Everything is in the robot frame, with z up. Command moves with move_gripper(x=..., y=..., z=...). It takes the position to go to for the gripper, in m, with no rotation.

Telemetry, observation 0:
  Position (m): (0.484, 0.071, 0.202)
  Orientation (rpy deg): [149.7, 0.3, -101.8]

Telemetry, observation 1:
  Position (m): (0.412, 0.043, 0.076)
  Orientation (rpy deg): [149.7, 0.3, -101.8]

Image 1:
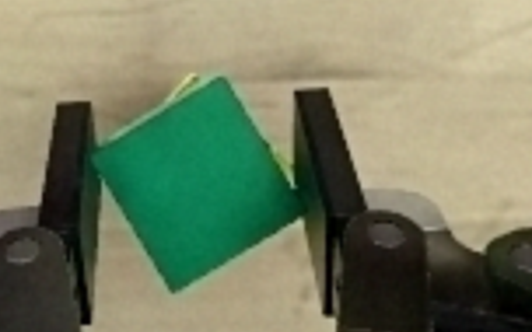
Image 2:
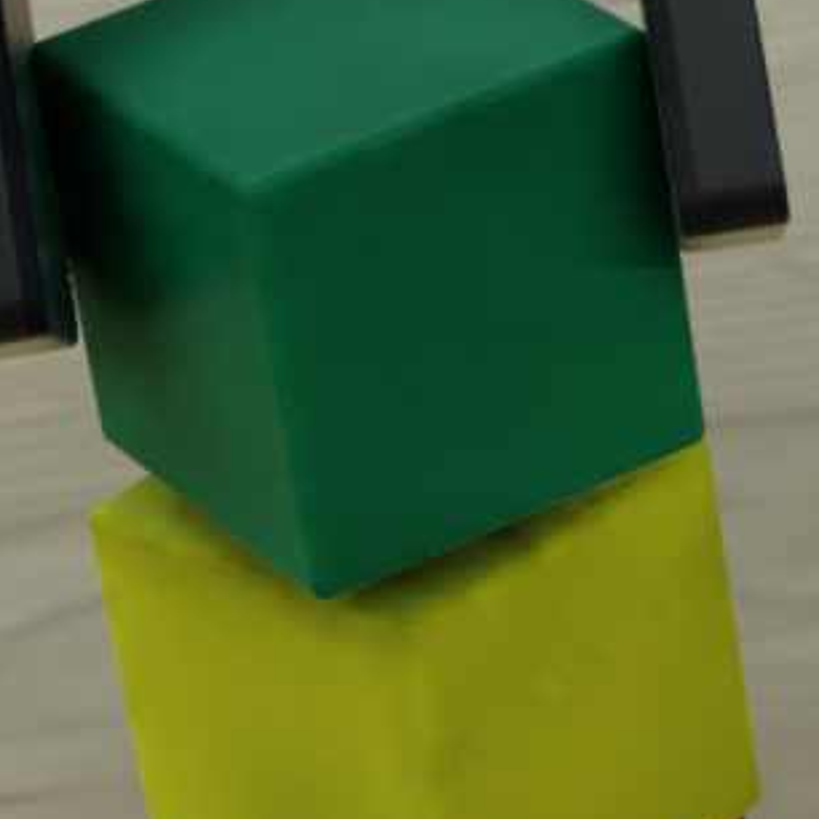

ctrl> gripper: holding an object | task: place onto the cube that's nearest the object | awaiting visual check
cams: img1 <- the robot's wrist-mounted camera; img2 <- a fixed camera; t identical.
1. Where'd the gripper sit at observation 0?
(0.484, 0.071, 0.202)
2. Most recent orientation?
[149.7, 0.3, -101.8]
